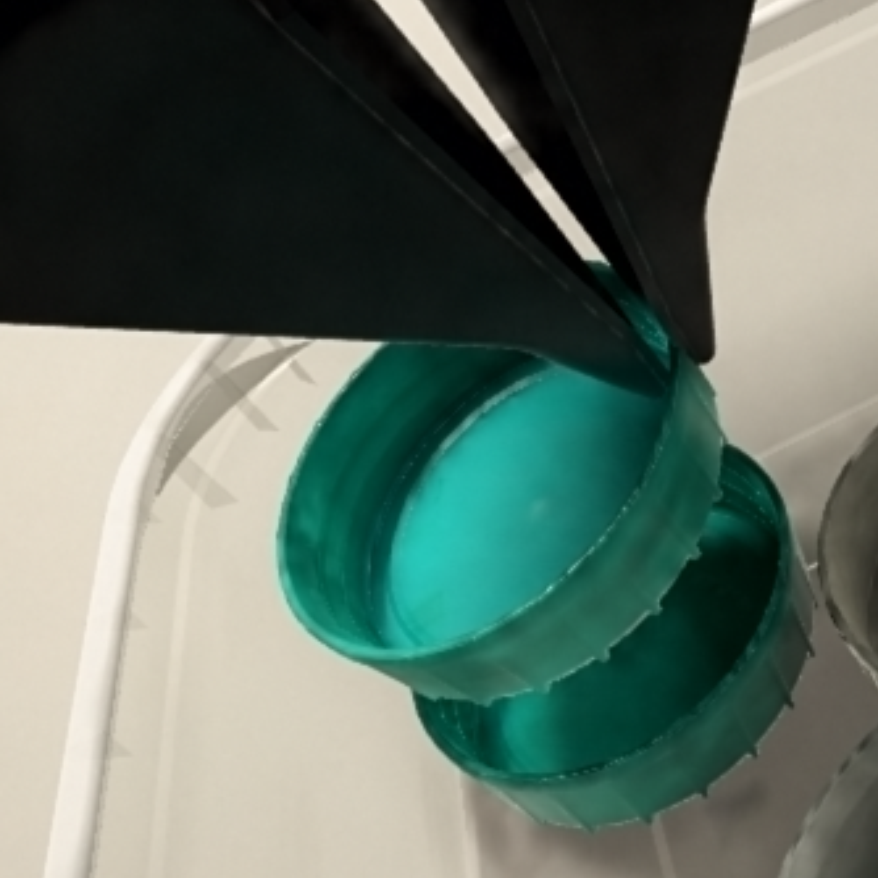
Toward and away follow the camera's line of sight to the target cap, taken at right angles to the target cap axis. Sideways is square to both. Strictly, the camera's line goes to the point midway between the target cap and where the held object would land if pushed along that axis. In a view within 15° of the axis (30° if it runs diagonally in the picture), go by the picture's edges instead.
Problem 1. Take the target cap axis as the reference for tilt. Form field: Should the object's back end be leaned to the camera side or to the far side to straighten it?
The back end should be leaned 5° to the far side.
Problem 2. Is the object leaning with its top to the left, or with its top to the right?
Top to the left
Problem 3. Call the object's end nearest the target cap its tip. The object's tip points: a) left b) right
b
